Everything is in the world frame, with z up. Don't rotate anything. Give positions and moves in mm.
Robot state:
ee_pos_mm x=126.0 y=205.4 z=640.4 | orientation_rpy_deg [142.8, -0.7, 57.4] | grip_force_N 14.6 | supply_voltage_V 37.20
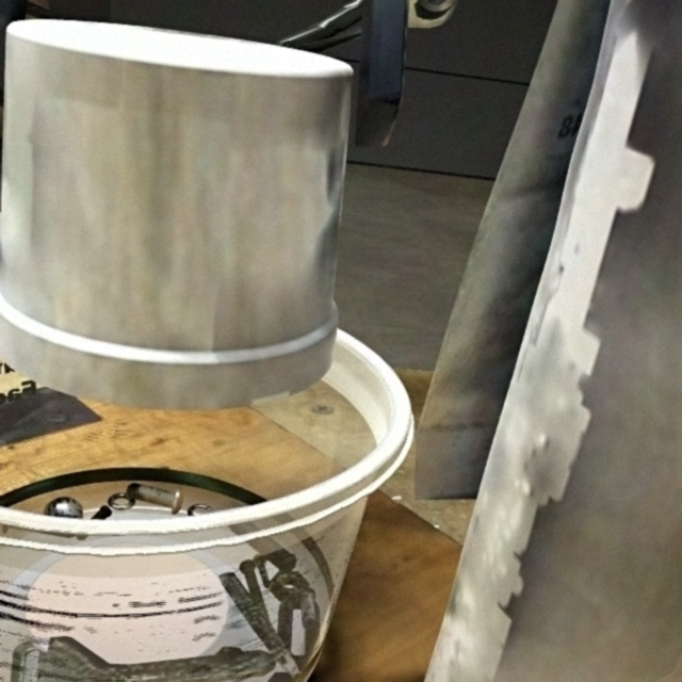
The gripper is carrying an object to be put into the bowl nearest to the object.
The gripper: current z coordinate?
640.4
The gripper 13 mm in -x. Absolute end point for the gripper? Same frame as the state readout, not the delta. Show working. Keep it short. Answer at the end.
Now at x=126.0 y=205.4 z=640.4
Move by x=-13.0 y=0.0 z=0.0
x: 126.0 - 13.0 = 113.0
y: 205.4 + 0.0 = 205.4
z: 640.4 + 0.0 = 640.4
=> x=113.0 y=205.4 z=640.4
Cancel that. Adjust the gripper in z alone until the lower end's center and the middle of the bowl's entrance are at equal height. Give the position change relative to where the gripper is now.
x=0.0 y=0.0 z=-9.1
